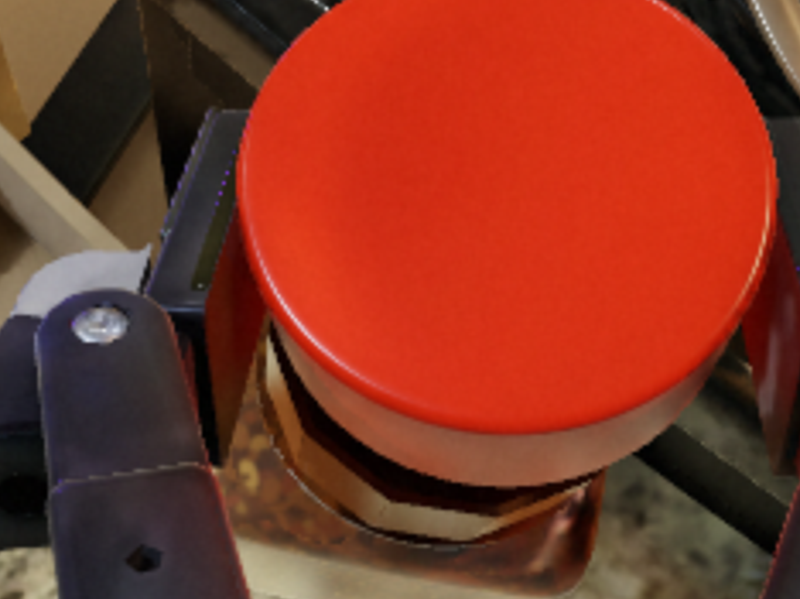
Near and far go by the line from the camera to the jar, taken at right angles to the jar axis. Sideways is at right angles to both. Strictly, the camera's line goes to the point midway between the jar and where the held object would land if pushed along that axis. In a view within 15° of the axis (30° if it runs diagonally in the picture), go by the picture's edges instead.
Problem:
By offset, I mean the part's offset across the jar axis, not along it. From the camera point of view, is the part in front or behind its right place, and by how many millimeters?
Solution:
Behind, 5 mm
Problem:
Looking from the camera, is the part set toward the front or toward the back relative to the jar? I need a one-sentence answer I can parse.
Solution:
It is set toward the back.
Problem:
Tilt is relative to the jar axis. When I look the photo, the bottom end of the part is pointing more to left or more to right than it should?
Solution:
right
